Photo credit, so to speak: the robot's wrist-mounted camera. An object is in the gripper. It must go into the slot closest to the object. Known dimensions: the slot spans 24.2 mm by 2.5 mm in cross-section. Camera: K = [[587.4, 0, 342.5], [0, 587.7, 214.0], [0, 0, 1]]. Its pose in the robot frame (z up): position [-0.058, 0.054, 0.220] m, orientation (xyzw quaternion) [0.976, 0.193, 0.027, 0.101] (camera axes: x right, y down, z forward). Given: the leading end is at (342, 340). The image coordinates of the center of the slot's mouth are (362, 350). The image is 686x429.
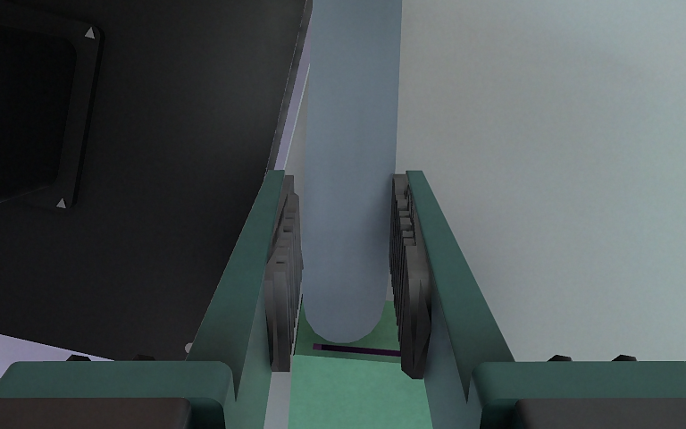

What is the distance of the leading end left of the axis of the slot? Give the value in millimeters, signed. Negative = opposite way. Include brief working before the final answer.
Leading end at (342, 340), slot at (362, 350)
Gap along the axis ≈ 3.0 mm
Pushed straight in, it lands at (341, 348)
Its miss has a component of 21.0 px left
Scale that way ≈ 3.39 px/mm
Offset = 21.0 / 3.39 = 6.2 mm
Answer: +6.2

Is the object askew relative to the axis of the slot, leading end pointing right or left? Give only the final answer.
Right

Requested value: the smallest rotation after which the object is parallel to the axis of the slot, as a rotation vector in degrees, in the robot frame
[-8, -2, -3]

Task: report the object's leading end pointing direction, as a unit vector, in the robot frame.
[0.33, -0.88, -0.34]

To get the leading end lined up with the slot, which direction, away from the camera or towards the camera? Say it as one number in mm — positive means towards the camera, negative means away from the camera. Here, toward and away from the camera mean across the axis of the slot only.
-0.5

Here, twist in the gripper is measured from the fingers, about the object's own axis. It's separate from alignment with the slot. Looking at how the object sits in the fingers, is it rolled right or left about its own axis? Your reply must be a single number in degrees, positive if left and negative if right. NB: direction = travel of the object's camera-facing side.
-2

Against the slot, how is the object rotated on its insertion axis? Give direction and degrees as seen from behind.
Anticlockwise 3°

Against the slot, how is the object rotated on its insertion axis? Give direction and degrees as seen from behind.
Anticlockwise 3°

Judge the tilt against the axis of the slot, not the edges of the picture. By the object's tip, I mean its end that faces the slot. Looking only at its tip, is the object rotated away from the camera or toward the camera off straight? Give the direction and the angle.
Away from the camera, 9°

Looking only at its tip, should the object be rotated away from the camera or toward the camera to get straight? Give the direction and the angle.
Toward the camera, 9°

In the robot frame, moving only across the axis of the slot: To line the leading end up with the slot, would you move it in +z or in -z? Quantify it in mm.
0.0 mm

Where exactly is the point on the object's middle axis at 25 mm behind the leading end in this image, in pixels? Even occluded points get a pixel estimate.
(345, 272)

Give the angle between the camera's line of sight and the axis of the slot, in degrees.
54

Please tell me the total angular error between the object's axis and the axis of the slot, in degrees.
9

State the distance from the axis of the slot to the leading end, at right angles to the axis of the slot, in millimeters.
6.2
